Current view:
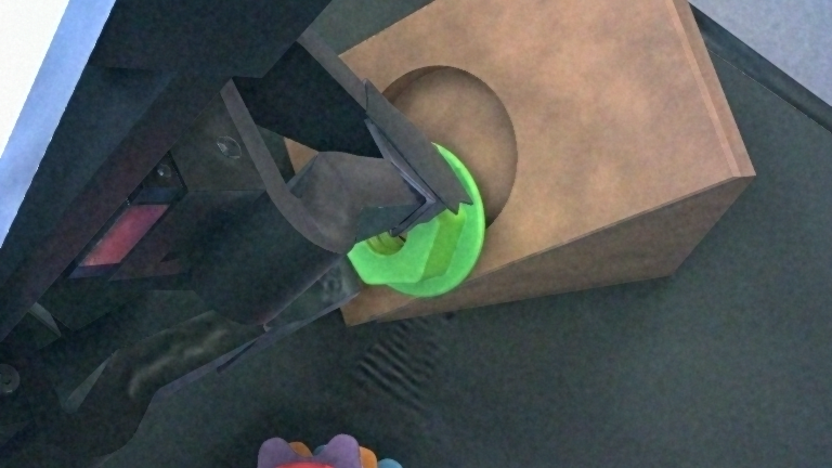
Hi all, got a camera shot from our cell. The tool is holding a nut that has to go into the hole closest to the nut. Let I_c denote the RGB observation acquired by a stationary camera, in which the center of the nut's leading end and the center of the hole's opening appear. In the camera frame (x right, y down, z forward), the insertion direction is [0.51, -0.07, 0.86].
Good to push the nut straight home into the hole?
No. Tilt the nut's rear end 4.7 deg up in the image and 4.2 deg closer to the camera, pivoting on its leading end. Move the nut 13 mm up in the image and 2 mm closer to the camera. Then slide it straight in.
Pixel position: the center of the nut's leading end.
(418, 217)
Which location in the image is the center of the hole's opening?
(434, 157)
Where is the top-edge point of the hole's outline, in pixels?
(429, 66)
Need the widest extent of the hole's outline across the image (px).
182 px
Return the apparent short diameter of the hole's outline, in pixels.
157 px
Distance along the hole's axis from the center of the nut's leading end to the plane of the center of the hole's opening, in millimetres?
5 mm
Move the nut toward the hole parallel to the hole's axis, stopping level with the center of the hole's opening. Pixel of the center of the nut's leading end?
(430, 216)
